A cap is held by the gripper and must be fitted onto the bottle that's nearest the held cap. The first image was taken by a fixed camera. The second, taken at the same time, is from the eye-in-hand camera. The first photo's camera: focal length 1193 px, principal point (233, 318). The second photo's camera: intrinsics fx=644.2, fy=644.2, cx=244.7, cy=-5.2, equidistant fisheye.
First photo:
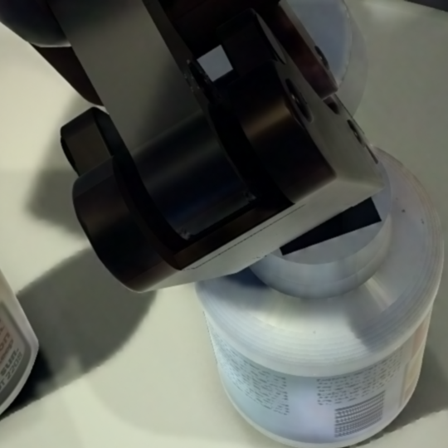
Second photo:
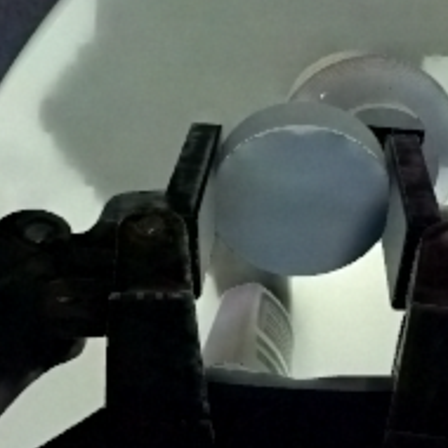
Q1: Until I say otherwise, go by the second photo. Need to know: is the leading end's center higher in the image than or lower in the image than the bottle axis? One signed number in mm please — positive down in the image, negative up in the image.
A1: -0.7
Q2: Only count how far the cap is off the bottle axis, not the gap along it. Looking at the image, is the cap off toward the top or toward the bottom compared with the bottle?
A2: It's off toward the top of the image.
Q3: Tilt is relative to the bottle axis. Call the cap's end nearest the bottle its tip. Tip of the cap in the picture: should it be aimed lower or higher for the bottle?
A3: lower
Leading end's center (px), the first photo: (270, 77)
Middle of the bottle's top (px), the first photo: (313, 194)
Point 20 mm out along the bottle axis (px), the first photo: (311, 143)
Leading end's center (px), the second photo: (301, 178)
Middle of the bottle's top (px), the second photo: (379, 167)
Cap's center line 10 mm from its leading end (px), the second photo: (300, 202)
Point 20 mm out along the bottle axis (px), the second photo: (389, 185)
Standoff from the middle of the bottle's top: 15.2 mm
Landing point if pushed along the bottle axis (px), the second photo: (301, 165)
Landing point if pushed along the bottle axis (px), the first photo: (274, 119)
